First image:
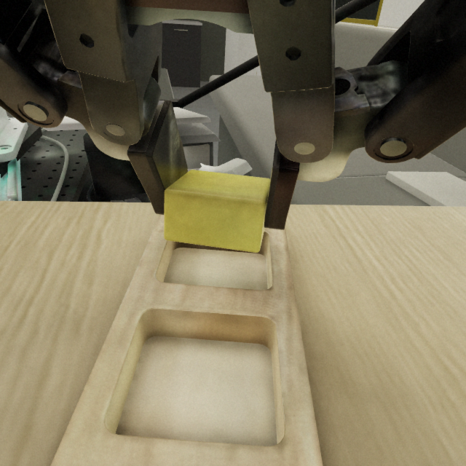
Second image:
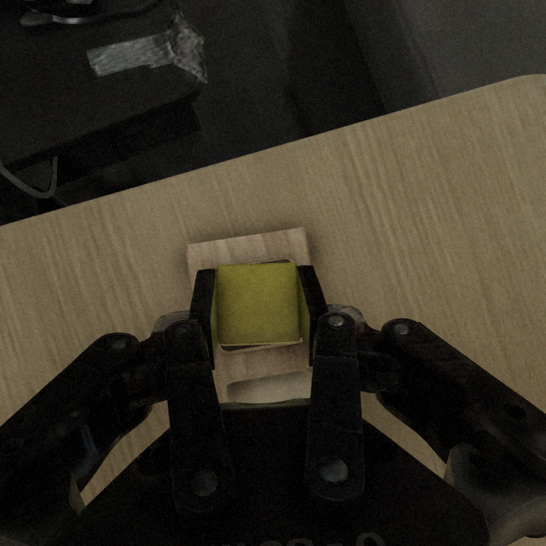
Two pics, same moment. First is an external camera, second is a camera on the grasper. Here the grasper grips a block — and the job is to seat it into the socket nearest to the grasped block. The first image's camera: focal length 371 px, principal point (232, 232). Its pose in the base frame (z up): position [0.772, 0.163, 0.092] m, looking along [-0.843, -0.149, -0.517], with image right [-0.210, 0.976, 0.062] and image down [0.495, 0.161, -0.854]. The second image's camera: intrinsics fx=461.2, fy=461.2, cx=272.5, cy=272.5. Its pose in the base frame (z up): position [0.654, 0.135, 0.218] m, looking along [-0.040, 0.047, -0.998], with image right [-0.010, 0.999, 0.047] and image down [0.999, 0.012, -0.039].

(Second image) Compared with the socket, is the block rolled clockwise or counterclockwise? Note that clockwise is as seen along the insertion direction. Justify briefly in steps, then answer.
Across its leading end, its midline runs from (220, 309) to (295, 306)
Matched to the socket, that would run from (220, 313) to (294, 302)
So it's rolled about 7° clockwise
Answer: Clockwise
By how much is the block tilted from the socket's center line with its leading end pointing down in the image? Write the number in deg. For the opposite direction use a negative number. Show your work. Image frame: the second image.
Leading end at (258, 307)
10 mm back along its center line: (258, 304)
If it were straight, that would be at (258, 308)
The difference has a component of 4.0 px up in the image
At about 2.53 px/mm, that's 4.0 / 2.53 = 1.6 mm
Its tail end leans asin(1.6 / 10) = 9° that way, so its leading end points down in the image
Answer: +9
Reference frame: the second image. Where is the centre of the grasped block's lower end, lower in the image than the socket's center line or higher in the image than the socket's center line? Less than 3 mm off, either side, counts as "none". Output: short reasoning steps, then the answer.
Leading end at (258, 307), socket at (256, 305)
Gap along the axis ≈ 10.0 mm
Pushed straight in, it lands at (257, 306)
Its miss has a component of 1.0 px down in the image
Scale that way ≈ 2.28 px/mm
Offset = 1.0 / 2.28 = 0.4 mm
Answer: none
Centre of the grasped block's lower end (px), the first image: (219, 230)
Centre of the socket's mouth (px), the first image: (217, 252)
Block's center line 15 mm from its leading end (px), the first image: (222, 189)
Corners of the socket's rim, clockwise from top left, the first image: (173, 223), (269, 230), (273, 291), (151, 281)
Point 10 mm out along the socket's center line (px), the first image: (218, 229)
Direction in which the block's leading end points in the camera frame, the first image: [-0.08, 0.92, 0.38]
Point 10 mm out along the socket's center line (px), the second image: (256, 306)
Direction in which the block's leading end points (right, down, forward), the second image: [-0.03, 0.20, 0.98]
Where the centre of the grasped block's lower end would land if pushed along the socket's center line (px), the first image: (218, 253)
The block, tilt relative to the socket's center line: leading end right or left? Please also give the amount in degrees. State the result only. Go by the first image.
Left, 1 degree
